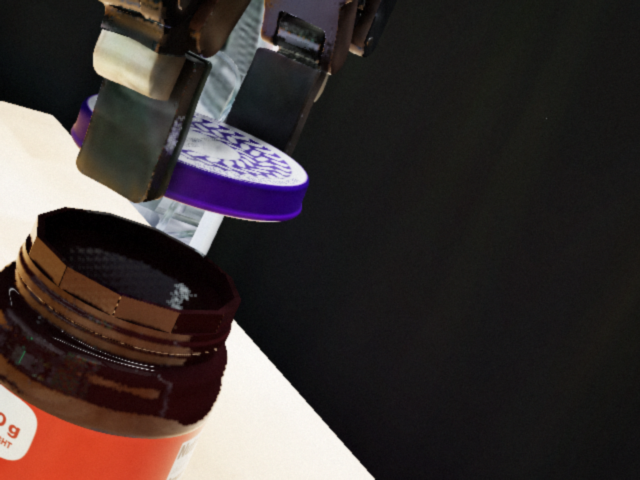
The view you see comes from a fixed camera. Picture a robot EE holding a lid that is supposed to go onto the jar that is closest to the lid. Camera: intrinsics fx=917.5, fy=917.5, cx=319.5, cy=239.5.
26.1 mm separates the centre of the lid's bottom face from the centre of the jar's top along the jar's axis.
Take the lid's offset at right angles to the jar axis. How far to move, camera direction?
8 mm toward the camera.
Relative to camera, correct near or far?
Near
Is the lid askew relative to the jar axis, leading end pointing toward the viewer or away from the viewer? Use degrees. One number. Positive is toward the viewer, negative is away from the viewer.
-1
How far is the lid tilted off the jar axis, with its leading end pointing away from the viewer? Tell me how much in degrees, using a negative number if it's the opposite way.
+1
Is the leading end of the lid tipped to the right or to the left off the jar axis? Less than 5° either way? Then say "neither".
neither
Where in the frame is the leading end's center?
(188, 169)
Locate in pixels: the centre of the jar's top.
(141, 258)
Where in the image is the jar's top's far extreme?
(155, 227)
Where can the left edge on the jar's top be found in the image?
(37, 215)
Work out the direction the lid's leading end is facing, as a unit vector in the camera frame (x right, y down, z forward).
[-0.36, 0.89, 0.27]
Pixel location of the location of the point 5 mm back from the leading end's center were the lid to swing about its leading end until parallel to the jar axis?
(195, 153)
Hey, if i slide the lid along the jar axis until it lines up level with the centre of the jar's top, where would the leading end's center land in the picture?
(153, 252)
